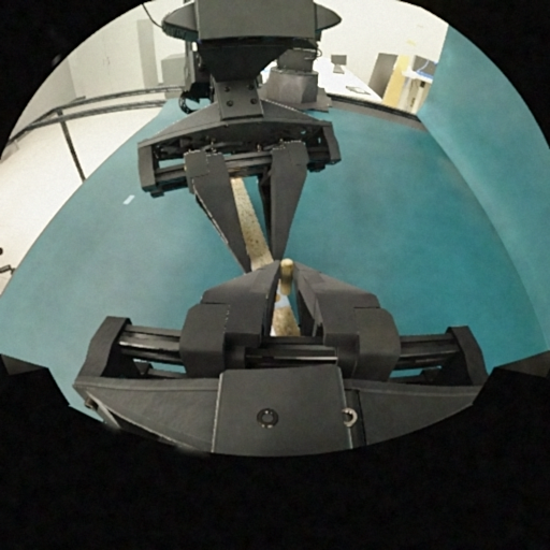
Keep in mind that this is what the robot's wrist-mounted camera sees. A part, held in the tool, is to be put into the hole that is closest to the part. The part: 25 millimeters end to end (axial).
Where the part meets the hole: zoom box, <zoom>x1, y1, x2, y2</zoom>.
<zoom>230, 220, 340, 330</zoom>
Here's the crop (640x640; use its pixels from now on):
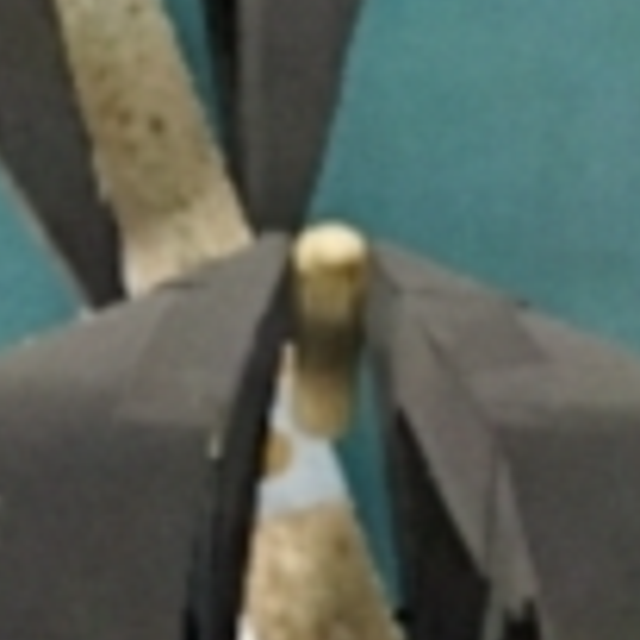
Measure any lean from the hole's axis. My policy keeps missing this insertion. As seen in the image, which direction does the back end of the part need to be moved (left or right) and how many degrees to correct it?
Right, 4 degrees
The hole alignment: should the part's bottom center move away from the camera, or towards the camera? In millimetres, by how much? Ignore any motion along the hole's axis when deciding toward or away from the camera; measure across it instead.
0.1 mm away
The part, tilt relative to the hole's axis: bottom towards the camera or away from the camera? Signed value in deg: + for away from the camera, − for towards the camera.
-15
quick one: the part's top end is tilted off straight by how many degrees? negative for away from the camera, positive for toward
-15°
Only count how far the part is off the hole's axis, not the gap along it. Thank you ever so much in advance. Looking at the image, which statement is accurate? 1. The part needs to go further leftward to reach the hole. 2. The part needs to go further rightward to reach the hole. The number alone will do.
1
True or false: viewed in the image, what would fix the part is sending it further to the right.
False
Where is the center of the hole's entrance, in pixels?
(261, 452)
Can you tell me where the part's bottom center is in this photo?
(321, 422)
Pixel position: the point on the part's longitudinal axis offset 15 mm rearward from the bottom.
(328, 319)
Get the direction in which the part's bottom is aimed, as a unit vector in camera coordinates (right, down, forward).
[-0.02, 0.79, 0.61]
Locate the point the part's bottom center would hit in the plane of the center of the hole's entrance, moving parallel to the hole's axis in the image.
(315, 460)
